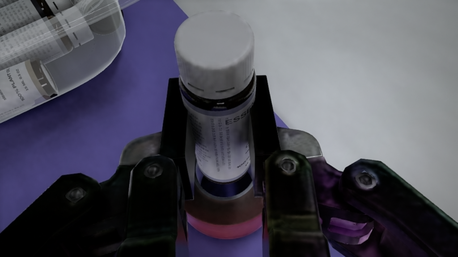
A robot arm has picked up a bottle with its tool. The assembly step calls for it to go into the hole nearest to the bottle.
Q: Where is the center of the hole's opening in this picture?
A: [225, 168]
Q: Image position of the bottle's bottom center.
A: [224, 160]
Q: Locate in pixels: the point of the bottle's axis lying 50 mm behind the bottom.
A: [218, 95]
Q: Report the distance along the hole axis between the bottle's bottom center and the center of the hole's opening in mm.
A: 1.5 mm
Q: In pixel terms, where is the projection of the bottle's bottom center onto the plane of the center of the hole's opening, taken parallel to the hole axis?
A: [224, 162]
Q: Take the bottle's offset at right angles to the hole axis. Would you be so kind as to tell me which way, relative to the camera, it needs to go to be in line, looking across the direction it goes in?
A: Toward the camera
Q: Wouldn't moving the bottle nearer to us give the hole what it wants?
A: Yes
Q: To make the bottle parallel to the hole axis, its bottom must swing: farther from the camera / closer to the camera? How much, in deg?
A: farther, 1°
